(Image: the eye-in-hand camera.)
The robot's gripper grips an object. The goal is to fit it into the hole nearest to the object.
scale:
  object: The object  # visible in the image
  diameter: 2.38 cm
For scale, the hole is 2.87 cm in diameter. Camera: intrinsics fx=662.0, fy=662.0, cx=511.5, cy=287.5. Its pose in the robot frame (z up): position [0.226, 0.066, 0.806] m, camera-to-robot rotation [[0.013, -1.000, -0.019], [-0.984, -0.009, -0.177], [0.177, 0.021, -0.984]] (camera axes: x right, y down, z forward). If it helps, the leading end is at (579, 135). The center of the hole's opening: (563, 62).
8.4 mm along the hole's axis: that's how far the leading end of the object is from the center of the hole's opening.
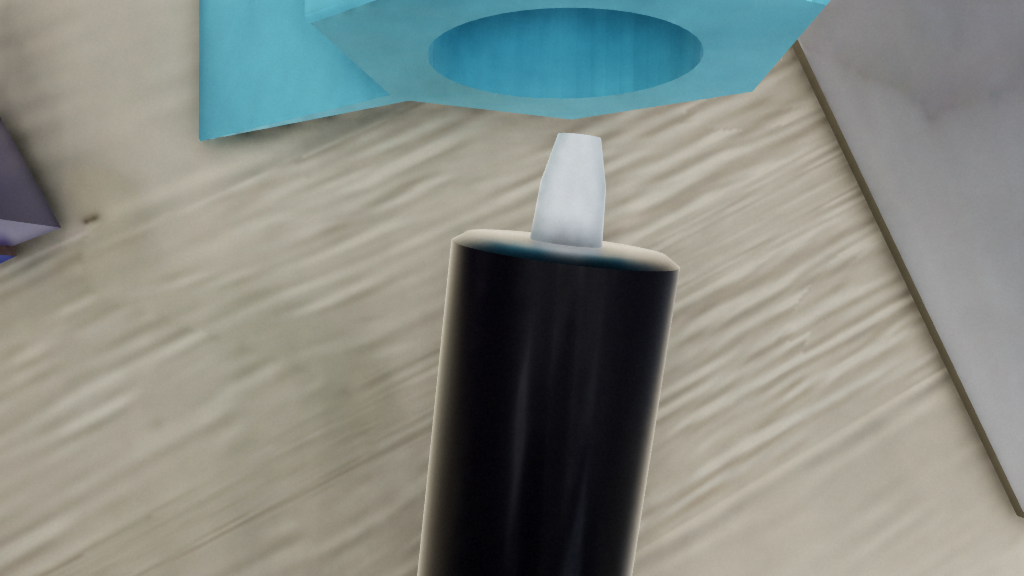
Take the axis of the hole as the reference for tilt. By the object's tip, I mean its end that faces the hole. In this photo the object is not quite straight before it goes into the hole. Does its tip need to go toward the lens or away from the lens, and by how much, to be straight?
Away from the lens, 7°
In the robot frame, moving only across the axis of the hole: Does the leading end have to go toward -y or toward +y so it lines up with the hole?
+y
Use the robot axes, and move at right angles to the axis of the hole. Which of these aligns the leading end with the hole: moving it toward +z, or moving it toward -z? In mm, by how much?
-z, 3.0 mm
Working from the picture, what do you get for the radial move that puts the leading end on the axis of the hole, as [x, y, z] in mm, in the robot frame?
[0.0, 1.1, -3.0]
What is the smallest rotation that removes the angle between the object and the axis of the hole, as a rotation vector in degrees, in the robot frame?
[0, 9, 4]
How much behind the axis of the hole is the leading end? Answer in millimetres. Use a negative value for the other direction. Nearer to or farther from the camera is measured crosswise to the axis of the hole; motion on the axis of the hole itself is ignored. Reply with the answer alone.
-2.7
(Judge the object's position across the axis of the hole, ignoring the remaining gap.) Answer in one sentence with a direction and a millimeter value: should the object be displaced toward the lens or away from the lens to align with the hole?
It should be displaced 2.7 mm away from the lens.
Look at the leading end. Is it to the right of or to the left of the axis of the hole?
right
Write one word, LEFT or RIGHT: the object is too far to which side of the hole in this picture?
RIGHT
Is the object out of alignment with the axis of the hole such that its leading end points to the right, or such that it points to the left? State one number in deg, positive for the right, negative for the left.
7
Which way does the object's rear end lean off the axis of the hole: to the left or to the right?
left
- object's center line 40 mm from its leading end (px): (532, 500)
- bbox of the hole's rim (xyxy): [426, 8, 703, 98]
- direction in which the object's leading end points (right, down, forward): [0.11, -0.98, -0.15]
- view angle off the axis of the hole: 72 degrees
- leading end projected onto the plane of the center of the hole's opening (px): (580, 53)
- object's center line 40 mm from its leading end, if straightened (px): (573, 524)
